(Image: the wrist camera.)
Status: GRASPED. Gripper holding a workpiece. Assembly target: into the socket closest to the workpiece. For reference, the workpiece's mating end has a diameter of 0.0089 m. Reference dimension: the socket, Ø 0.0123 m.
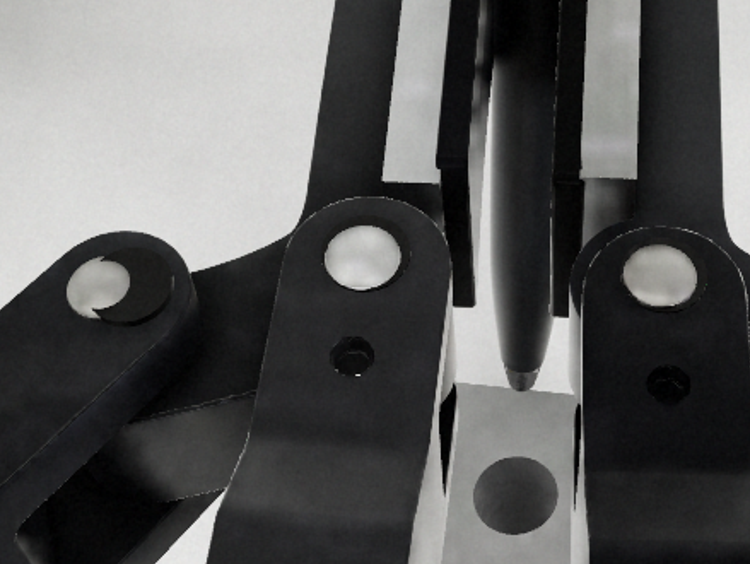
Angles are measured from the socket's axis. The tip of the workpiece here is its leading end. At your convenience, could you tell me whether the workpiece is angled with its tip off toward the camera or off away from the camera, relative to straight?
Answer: Toward

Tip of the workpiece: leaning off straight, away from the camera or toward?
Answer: Toward

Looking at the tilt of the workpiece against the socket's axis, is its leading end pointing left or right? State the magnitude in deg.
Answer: left, 7°

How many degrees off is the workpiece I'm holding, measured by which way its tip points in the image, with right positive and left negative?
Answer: -7°

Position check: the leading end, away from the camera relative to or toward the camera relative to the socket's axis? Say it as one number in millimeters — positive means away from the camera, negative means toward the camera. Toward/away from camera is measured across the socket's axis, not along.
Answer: 6

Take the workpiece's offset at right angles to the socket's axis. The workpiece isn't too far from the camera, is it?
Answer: Yes, it is.

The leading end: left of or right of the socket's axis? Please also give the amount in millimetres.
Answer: right, 4 mm

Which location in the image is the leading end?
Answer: (521, 382)

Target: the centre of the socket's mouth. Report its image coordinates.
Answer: (515, 495)

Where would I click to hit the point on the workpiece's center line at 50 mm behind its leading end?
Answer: (532, 124)

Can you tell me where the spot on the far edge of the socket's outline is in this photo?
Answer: (508, 457)

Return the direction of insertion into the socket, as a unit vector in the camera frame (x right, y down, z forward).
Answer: [0.07, 0.51, 0.86]

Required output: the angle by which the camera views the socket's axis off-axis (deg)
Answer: 25°

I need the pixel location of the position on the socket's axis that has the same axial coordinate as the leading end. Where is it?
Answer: (500, 425)

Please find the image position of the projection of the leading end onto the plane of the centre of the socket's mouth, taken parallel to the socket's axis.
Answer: (534, 455)
